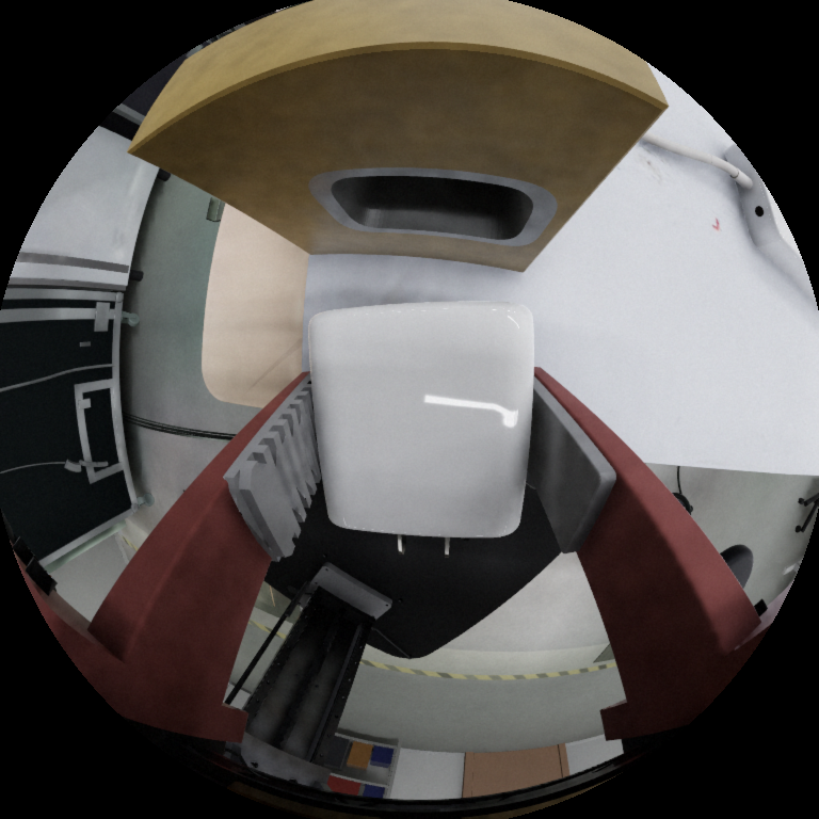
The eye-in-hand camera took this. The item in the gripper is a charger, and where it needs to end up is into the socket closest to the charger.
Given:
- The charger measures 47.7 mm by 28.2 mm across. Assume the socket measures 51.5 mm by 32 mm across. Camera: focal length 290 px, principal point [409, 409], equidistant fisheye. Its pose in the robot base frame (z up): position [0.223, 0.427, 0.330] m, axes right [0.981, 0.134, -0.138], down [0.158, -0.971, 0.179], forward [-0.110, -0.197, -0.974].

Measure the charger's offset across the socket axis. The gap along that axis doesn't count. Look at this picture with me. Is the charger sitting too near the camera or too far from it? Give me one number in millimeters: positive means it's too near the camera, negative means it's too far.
+8.3 mm

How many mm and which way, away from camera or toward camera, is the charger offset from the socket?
8.3 mm toward the camera.

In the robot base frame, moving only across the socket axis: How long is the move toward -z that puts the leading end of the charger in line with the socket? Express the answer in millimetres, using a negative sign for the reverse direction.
8.2

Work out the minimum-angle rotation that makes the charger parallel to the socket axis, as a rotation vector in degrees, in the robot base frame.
[-2, 0, -9]

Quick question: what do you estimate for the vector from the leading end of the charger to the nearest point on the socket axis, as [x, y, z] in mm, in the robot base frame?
[-1.8, 0.0, -8.2]

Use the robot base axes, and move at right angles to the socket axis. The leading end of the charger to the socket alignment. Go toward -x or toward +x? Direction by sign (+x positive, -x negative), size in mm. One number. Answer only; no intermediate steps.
-1.8

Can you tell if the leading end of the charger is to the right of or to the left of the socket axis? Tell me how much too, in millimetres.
Right, 0.8 mm

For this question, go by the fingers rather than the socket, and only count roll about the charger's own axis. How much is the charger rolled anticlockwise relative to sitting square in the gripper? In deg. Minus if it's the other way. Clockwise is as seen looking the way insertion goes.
8

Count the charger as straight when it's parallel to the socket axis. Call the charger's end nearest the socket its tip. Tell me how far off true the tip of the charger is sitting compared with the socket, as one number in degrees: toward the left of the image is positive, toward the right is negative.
10°

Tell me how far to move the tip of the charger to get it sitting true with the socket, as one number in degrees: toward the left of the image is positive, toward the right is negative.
-10°
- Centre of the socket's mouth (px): [431, 208]
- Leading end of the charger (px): [420, 310]
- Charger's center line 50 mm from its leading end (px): [425, 510]
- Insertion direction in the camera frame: [0.13, -0.97, -0.20]
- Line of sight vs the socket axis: 62°
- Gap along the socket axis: 30.7 mm
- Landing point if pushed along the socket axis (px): [436, 194]
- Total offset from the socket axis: 8.4 mm
